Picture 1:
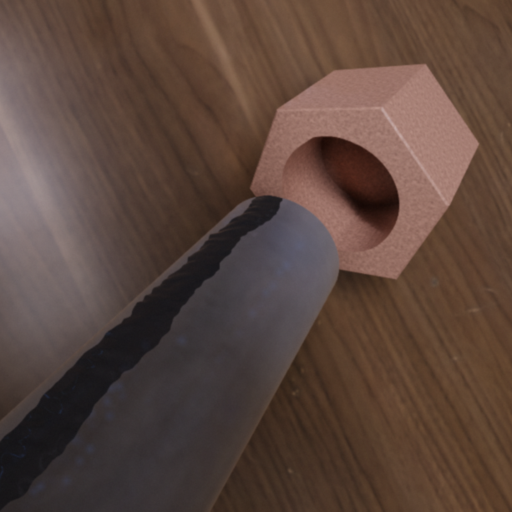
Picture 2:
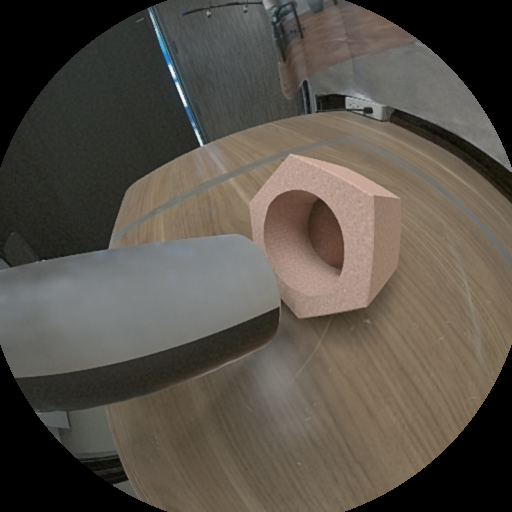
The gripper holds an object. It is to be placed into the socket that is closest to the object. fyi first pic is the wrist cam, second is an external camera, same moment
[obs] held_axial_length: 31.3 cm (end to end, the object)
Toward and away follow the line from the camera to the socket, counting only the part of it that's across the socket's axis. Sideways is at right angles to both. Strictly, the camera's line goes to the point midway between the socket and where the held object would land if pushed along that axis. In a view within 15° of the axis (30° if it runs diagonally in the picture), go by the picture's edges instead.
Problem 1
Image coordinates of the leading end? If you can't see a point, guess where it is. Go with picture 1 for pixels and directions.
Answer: x=279, y=253
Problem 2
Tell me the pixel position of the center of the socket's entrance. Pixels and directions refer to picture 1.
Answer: x=336, y=196
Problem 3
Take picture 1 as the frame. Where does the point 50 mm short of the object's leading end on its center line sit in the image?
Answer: x=209, y=341
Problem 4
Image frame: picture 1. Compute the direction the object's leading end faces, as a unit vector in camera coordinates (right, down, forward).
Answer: [0.46, -0.39, 0.80]
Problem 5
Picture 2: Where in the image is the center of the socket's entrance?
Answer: x=297, y=243
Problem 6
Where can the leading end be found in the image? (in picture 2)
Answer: x=242, y=291
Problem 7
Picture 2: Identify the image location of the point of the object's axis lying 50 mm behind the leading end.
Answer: x=112, y=325
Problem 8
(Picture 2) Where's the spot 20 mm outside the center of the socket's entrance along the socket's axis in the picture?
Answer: x=261, y=254
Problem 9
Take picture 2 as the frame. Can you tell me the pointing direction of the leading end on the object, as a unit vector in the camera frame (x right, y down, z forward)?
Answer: [0.77, -0.14, 0.62]
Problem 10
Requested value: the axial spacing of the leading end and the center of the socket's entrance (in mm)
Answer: 27.8 mm
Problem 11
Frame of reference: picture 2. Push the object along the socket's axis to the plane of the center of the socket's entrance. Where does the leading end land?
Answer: x=290, y=272
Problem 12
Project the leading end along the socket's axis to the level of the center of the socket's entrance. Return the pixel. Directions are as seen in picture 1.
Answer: x=312, y=216
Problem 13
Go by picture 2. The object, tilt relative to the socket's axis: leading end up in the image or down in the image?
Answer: Down
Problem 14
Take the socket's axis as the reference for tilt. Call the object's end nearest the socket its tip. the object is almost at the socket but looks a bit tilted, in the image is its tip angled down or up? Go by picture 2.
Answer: its tip is angled down.
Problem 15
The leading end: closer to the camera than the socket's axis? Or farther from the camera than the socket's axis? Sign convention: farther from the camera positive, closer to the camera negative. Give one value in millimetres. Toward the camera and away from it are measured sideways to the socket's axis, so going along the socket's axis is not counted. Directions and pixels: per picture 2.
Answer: 10.7
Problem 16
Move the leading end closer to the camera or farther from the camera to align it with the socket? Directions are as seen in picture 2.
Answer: Closer
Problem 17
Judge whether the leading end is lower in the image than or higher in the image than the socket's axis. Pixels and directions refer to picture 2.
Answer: Lower
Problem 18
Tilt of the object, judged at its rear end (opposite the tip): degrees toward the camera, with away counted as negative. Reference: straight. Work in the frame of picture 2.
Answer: 5°
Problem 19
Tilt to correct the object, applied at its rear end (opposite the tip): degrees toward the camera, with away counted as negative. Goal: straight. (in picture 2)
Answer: -5°
